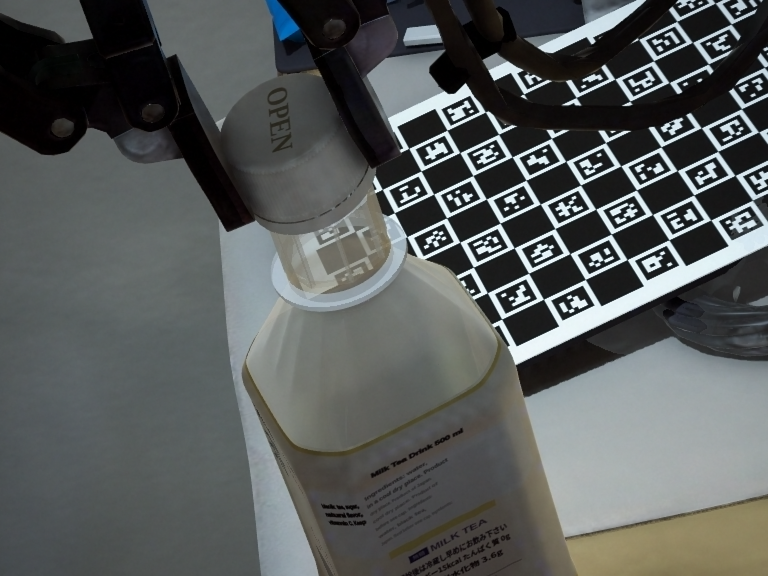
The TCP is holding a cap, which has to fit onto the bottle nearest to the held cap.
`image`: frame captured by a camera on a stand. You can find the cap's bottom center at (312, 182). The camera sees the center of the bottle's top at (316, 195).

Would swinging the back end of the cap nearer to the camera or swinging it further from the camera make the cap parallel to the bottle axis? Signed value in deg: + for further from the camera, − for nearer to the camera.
4.7

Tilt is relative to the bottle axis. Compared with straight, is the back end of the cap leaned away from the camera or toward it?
Toward the camera

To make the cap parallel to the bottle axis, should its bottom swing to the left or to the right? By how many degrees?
left, 6.8°

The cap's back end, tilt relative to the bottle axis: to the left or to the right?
left

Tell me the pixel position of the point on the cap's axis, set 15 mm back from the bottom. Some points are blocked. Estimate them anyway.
(289, 138)

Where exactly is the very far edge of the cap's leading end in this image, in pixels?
(297, 139)

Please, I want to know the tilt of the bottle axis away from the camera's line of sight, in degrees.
51.9°

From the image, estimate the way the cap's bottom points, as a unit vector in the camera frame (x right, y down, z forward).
[0.33, 0.63, 0.70]

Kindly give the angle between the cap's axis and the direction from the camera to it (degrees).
47.8°

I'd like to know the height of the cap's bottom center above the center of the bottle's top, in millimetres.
3.7 mm

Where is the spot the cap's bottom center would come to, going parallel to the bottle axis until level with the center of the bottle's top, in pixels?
(316, 194)

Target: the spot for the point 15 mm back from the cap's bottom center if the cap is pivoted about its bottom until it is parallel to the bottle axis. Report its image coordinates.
(295, 132)

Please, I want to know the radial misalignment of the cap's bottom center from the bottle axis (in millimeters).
0.3 mm
